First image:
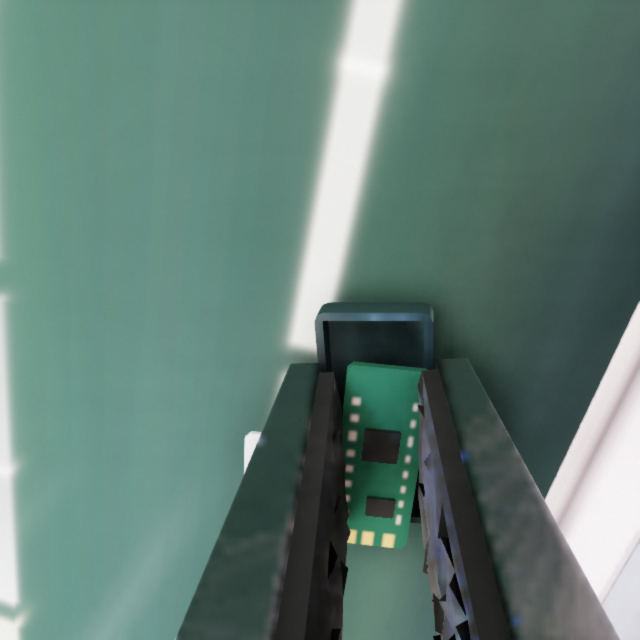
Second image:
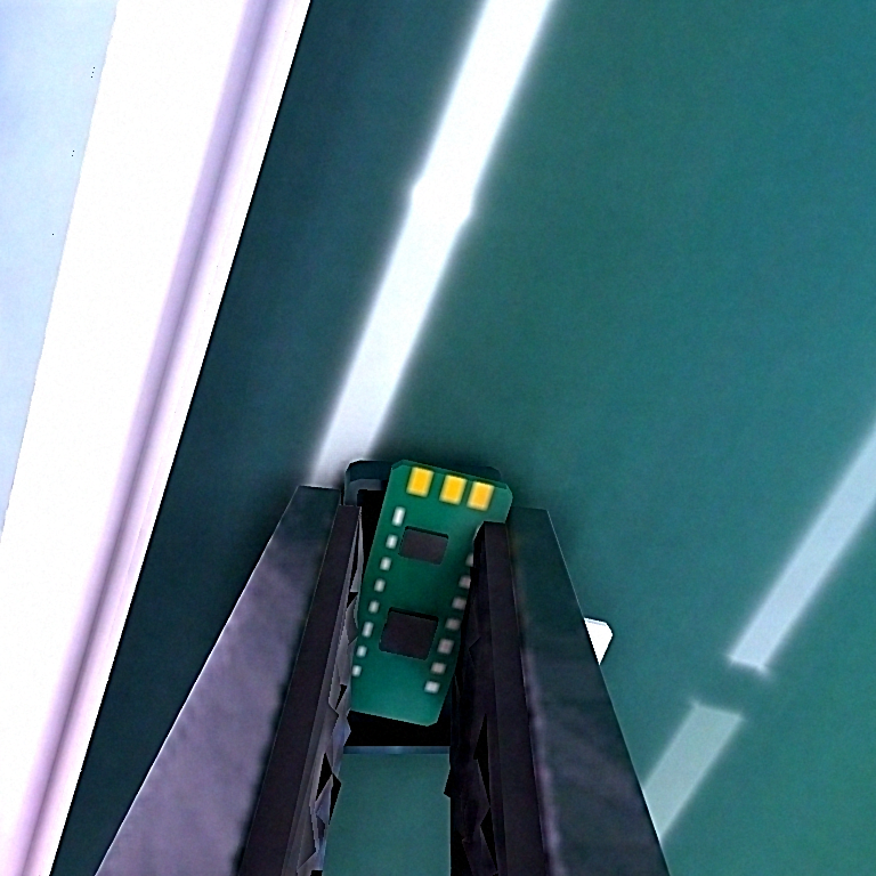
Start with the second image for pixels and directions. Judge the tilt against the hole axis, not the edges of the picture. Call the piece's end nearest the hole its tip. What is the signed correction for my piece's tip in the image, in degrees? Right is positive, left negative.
-7.8°

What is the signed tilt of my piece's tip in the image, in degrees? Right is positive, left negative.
7.8°

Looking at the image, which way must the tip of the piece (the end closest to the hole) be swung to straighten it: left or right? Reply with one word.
left

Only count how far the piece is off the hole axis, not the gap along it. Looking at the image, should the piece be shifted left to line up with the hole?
Yes

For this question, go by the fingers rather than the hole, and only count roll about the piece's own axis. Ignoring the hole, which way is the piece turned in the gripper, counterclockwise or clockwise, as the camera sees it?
It's turned clockwise in the gripper.

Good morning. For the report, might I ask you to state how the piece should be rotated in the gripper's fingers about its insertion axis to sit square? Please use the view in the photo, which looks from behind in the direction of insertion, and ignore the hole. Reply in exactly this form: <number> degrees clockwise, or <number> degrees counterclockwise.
8.3 degrees counterclockwise

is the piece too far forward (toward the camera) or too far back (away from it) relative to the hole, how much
too far forward, 4.5 mm

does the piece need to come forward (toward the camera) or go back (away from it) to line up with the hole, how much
back, 4.5 mm

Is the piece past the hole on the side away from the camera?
No
